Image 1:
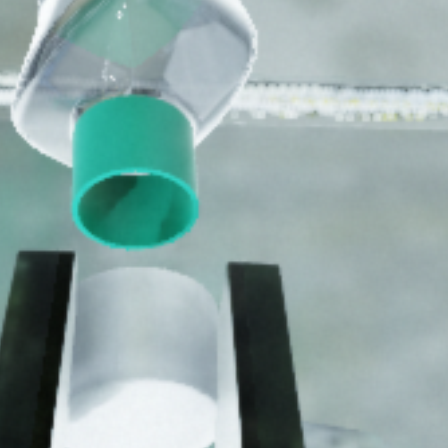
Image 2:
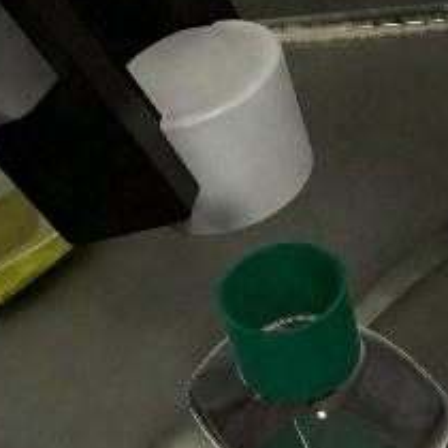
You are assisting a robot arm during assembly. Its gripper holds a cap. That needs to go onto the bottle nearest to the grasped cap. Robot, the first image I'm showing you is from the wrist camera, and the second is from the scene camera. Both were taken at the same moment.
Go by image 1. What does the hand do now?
Tilt the cap's rear end 3° away from the camera, pivoting on its leading end. Shift the cap 2.9 mm away from the camera. Then guide it straight on.
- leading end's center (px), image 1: (137, 317)
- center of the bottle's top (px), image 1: (136, 211)
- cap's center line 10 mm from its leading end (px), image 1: (138, 376)
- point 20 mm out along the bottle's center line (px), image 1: (139, 316)
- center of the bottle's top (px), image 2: (280, 287)
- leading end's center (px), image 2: (229, 178)
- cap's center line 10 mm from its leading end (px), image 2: (209, 120)
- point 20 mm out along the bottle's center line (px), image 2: (253, 187)
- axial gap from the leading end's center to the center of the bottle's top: 22.0 mm
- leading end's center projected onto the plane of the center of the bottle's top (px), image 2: (261, 288)
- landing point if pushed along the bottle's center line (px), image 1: (133, 199)
